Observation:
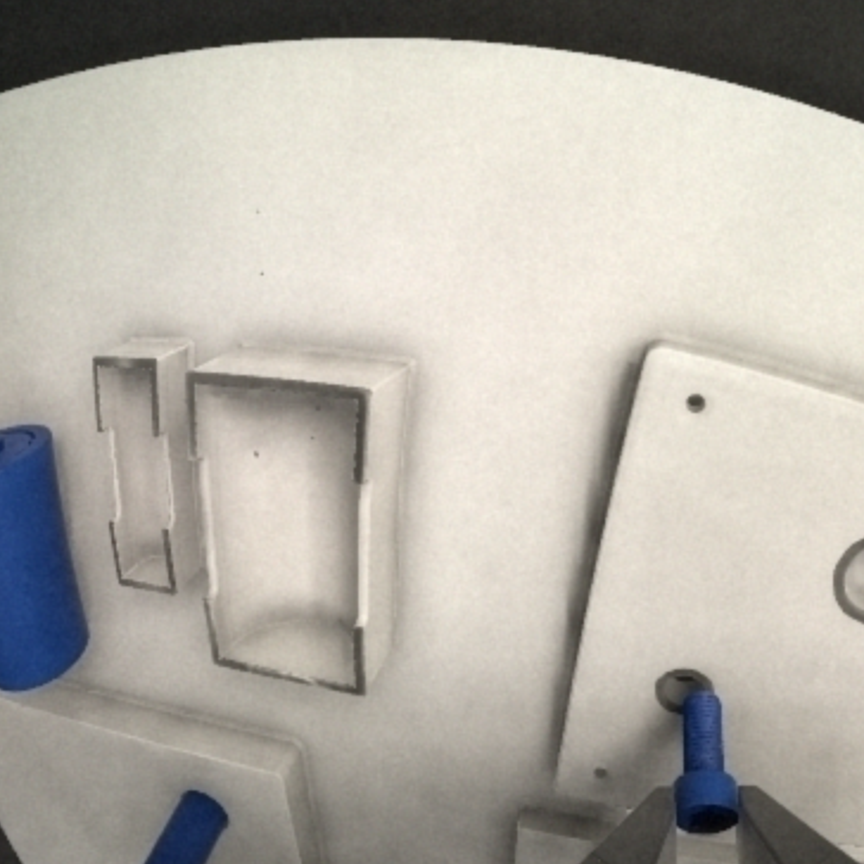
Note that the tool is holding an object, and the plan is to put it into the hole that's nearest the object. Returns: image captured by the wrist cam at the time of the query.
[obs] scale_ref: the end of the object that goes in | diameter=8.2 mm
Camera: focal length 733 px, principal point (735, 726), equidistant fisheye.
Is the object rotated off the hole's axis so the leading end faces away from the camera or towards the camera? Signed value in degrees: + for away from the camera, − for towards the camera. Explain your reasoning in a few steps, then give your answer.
Leading end at (701, 702)
20 mm back along its center line: (705, 783)
If it were straight, that would be at (701, 767)
The difference has a component of 19.1 px away from the camera
At about 3.69 px/mm, that's 19.1 / 3.69 = 5.2 mm
Its rear end leans asin(5.2 / 20) = 15° that way, so its leading end points towards the camera
Final answer: -15
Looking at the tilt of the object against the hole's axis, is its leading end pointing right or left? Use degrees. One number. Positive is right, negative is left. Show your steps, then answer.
Leading end at (701, 702)
20 mm back along its center line: (705, 783)
If it were straight, that would be at (701, 767)
The difference has a component of 3.6 px right
At about 5.14 px/mm, that's 3.6 / 5.14 = 0.7 mm
Its rear end leans asin(0.7 / 20) = 2° that way, so its leading end points left
Final answer: -2
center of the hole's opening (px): (684, 692)
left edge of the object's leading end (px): (682, 702)
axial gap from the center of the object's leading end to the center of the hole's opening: 3.5 mm
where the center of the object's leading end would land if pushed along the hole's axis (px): (701, 692)
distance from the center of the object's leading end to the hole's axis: 3.7 mm
